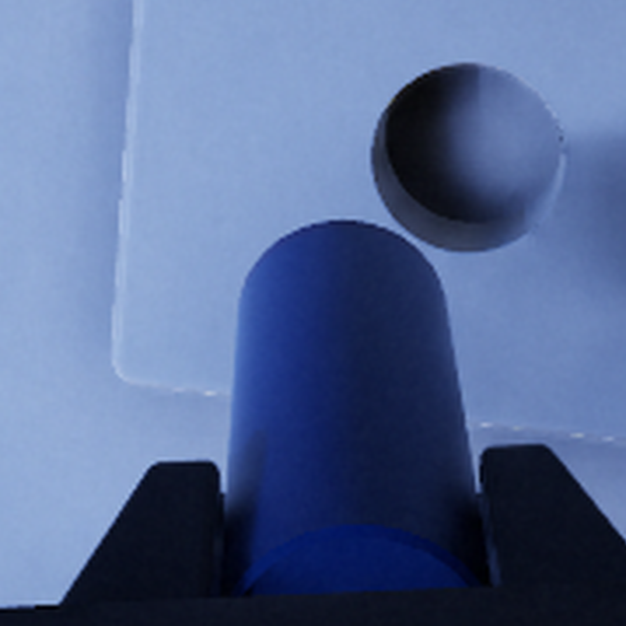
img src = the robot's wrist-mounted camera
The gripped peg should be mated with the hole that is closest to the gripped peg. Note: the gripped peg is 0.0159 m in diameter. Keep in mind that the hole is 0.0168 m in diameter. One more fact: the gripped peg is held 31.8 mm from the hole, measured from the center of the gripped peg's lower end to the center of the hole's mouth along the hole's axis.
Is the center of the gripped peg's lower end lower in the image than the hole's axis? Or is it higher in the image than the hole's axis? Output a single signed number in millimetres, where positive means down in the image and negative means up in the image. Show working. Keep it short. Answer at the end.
Leading end at (342, 315), hole at (467, 158)
Gap along the axis ≈ 31.8 mm
Pushed straight in, it lands at (377, 234)
Its miss has a component of 78.4 px down in the image
Scale that way ≈ 11.06 px/mm
Offset = 78.4 / 11.06 = 7.1 mm
Answer: 7.1
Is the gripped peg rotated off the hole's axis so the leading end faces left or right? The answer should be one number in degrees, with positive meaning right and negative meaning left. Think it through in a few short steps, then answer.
Leading end at (342, 315)
30 mm back along its center line: (350, 498)
If it were straight, that would be at (295, 424)
The difference has a component of 55.1 px right
At about 15.8 px/mm, that's 55.1 / 15.8 = 3.5 mm
Its rear end leans asin(3.5 / 30) = 7° that way, so its leading end points left
Answer: -7
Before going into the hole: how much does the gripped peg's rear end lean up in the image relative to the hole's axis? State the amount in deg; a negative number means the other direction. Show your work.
Leading end at (342, 315)
30 mm back along its center line: (350, 498)
If it were straight, that would be at (295, 424)
The difference has a component of 74.0 px down in the image
At about 15.27 px/mm, that's 74.0 / 15.27 = 4.8 mm
Its rear end leans asin(4.8 / 30) = 9° that way, so its leading end points up in the image
Answer: -9
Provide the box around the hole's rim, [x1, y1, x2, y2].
[373, 64, 563, 251]
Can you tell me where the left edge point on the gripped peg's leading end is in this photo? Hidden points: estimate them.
(237, 317)
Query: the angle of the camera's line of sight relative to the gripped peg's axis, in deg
23
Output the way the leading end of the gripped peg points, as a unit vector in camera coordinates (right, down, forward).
[0.03, -0.33, 0.94]
